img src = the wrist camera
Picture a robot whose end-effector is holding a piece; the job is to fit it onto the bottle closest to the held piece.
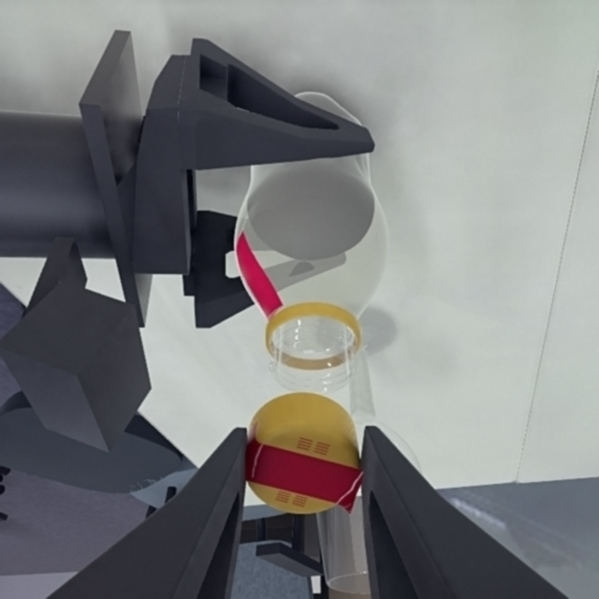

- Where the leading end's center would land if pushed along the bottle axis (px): [302, 375]
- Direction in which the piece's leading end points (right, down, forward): [0.01, -0.37, 0.93]
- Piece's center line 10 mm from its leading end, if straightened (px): [301, 475]
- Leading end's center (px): [302, 438]
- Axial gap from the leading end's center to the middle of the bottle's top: 20 mm

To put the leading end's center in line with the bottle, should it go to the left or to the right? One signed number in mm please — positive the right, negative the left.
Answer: 3
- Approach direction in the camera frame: [0.02, -0.73, 0.68]
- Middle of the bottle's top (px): [313, 374]

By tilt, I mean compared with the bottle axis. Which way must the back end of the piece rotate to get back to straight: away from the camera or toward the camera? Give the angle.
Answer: Away from the camera, 25°

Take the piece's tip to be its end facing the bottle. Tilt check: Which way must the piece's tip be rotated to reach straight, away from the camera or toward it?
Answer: The tip must be rotated 25° toward the camera.
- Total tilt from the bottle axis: 25°
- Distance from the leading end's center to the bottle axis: 3 mm
